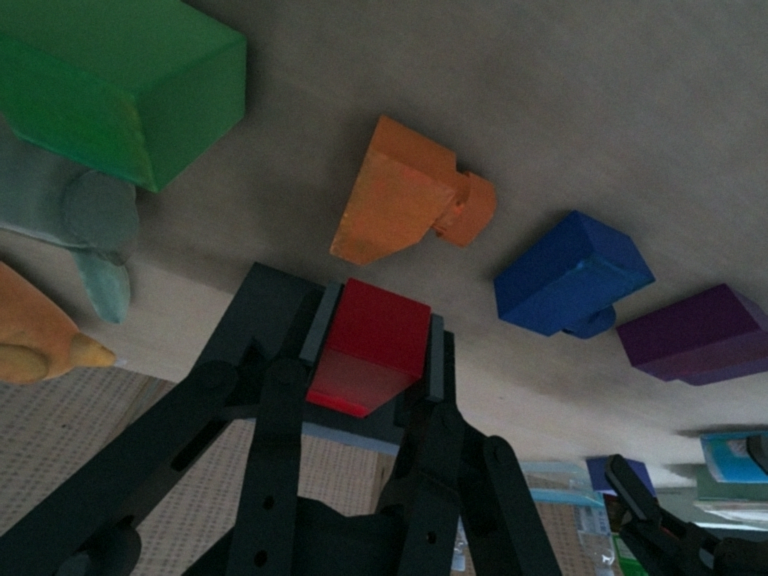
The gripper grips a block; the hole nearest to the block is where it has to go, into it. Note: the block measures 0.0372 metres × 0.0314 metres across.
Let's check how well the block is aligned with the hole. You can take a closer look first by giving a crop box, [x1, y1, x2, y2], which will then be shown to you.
[210, 260, 430, 480]
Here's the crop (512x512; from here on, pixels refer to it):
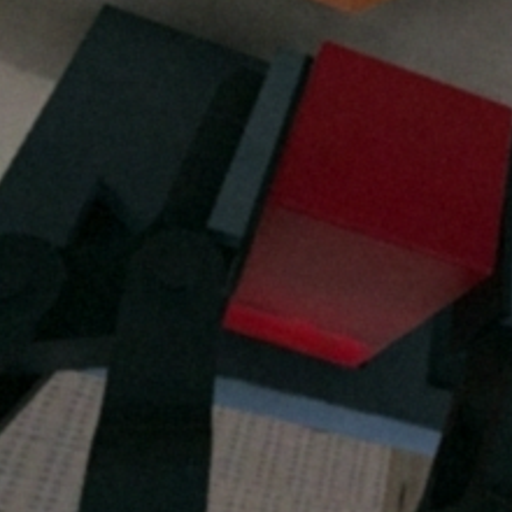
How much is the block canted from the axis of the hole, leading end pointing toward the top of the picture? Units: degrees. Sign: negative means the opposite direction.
+3
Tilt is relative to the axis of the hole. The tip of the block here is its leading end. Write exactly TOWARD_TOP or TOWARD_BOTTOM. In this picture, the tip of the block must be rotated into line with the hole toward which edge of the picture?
TOWARD_BOTTOM
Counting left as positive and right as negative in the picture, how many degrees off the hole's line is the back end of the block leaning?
6°
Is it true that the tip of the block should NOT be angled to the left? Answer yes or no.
no
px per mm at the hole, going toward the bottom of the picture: 3.6
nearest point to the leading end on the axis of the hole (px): (314,287)
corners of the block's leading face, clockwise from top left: (261,217), (382,256), (355,369), (220,328)
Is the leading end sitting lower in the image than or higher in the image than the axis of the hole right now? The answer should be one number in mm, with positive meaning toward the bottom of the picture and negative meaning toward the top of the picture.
+1.0
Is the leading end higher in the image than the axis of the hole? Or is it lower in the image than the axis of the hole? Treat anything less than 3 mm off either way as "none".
none
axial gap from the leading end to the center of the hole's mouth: 2.5 mm
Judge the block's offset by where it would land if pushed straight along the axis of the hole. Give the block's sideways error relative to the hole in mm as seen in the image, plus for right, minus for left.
-2.2 mm
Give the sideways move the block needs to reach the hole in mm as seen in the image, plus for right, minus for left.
+2.2 mm
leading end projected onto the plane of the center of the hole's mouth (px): (303,292)
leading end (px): (306,290)
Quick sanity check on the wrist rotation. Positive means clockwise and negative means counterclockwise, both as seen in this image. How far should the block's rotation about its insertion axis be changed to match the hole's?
-3°
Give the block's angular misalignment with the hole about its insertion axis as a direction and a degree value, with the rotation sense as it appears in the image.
clockwise 3 deg
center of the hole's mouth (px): (311,290)
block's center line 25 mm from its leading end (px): (324,265)
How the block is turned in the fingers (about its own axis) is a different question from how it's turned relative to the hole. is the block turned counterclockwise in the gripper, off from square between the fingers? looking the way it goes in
no
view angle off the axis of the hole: 22 deg
